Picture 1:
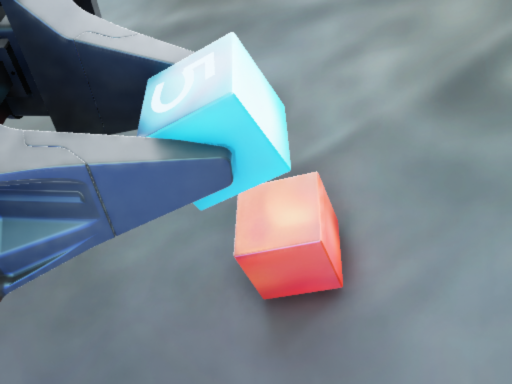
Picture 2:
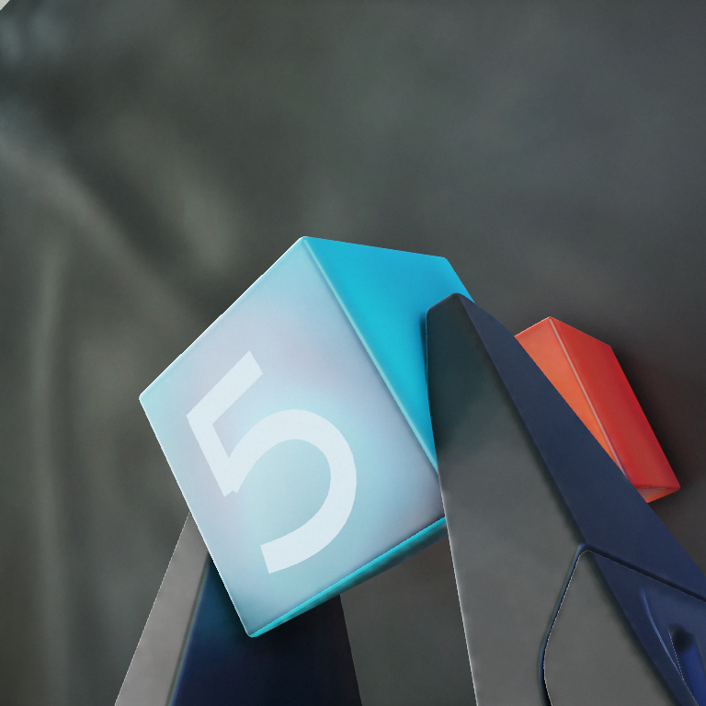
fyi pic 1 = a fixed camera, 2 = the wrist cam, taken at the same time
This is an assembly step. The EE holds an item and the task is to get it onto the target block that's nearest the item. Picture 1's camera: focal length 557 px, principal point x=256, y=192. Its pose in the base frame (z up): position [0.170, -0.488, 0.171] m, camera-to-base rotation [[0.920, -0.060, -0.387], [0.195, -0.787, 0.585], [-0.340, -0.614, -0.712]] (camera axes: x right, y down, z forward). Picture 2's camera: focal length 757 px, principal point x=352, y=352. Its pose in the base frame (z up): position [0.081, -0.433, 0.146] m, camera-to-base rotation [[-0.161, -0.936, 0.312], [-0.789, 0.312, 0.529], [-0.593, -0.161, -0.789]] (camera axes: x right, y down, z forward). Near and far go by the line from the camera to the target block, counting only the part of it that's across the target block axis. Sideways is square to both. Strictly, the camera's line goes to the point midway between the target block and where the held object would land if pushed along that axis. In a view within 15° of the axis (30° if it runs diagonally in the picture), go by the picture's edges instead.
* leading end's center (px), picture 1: x=244, y=157
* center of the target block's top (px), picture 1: x=276, y=212
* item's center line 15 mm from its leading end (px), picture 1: x=216, y=122
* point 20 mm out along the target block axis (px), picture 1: x=256, y=174
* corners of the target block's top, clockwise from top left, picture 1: x=237, y=187, x=318, y=169, x=322, y=241, x=232, y=257
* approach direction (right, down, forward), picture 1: [0.34, 0.61, 0.71]
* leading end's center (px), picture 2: x=420, y=414
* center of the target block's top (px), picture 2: x=507, y=436
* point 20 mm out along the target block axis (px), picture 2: x=447, y=425
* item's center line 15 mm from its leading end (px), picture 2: x=356, y=427
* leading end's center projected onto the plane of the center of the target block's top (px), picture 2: x=516, y=432
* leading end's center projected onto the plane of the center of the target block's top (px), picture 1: x=276, y=216
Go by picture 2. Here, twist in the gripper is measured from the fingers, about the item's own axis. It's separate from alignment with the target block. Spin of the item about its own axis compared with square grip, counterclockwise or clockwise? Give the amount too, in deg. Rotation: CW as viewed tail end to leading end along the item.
8° counterclockwise
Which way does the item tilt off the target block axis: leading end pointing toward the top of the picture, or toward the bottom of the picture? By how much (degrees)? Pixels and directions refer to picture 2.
11° up
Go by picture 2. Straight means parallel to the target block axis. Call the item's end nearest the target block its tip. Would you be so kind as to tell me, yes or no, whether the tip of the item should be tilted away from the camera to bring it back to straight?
No
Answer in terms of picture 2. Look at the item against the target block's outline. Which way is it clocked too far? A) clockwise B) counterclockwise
B
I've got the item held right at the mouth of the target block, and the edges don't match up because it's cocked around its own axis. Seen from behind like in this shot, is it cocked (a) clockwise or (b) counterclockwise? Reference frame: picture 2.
b
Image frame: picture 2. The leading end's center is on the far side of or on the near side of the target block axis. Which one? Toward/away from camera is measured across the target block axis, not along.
near side
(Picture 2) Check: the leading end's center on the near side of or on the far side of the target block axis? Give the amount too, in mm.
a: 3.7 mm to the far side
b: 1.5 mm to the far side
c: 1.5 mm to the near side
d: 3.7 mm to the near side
c
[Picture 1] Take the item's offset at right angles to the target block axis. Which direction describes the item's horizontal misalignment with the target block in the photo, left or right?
Left
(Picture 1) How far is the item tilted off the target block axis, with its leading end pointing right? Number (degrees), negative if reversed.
9
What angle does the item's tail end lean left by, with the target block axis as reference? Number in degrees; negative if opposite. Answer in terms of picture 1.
9
